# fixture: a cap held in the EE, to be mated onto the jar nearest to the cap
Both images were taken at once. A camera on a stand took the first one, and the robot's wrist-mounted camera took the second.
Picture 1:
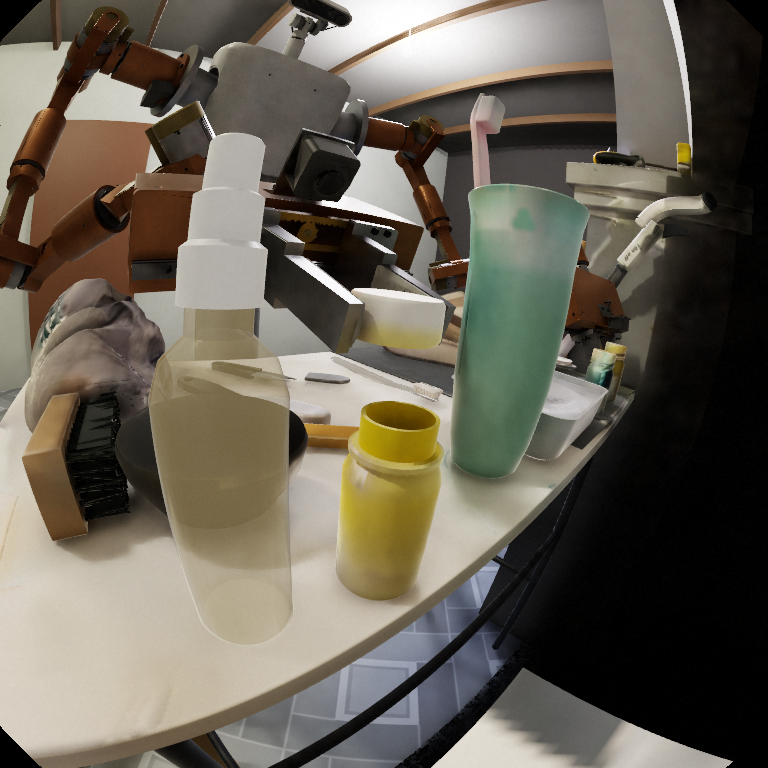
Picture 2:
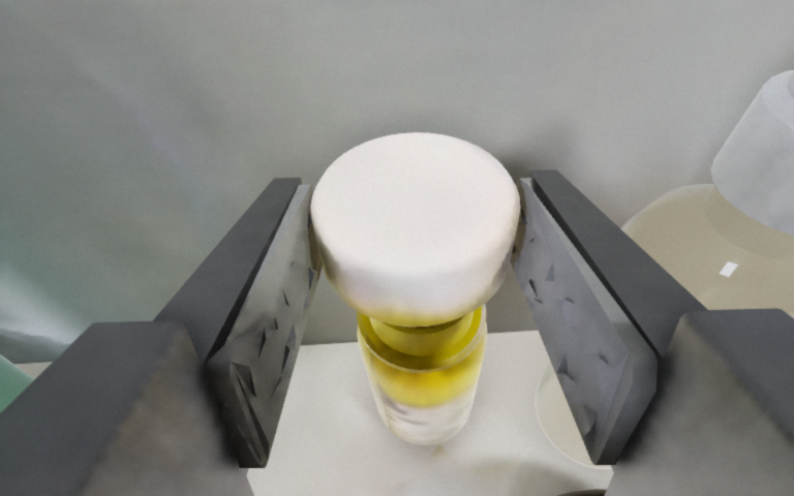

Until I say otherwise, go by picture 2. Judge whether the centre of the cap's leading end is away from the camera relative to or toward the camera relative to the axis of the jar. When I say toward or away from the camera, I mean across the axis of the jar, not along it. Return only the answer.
toward

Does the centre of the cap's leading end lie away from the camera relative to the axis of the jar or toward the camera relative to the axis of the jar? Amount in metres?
toward, 0.0093 m

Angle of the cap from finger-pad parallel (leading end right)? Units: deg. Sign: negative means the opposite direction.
0

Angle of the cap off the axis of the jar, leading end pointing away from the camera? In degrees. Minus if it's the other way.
-2

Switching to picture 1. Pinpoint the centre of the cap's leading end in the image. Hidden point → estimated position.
[392, 336]

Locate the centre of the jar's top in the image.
[401, 414]

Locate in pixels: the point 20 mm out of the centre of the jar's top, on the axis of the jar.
[409, 354]

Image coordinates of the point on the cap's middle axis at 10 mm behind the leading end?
[396, 306]

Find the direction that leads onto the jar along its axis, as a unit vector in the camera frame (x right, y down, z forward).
[-0.12, 0.95, 0.29]

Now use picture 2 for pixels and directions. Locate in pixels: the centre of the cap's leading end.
[415, 250]

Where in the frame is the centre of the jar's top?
[419, 283]

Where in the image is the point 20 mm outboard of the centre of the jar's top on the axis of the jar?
[417, 224]

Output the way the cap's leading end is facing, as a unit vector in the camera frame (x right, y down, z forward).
[0.04, 0.66, 0.75]

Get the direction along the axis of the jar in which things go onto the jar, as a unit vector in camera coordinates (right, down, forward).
[0.06, 0.63, 0.77]

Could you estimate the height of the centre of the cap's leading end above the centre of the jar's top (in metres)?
0.0237 m

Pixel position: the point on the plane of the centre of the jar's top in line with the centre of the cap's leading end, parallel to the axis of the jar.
[418, 319]

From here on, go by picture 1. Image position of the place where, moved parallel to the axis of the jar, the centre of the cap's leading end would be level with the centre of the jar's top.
[383, 405]
